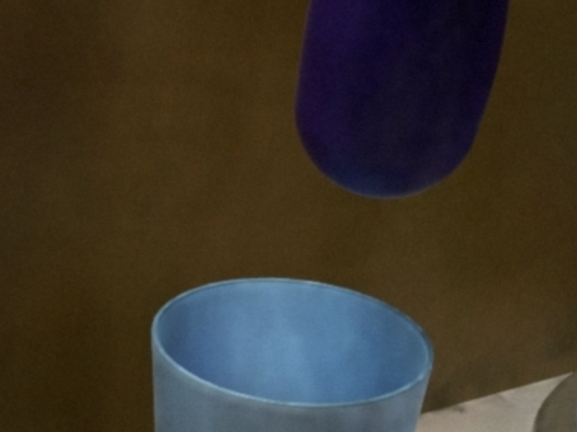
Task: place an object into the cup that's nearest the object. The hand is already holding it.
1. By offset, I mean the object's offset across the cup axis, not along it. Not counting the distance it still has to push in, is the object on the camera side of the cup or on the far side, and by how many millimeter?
On the far side, 7.1 mm.

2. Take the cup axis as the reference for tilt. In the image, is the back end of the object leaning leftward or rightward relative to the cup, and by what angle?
Rightward, 3°

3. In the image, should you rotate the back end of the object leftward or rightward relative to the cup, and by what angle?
Leftward, 3°

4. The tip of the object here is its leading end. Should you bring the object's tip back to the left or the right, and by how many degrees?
The right, 3°

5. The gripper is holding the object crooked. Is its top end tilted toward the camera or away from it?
toward

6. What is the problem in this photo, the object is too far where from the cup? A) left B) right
B

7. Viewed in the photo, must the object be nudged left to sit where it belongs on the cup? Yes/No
Yes
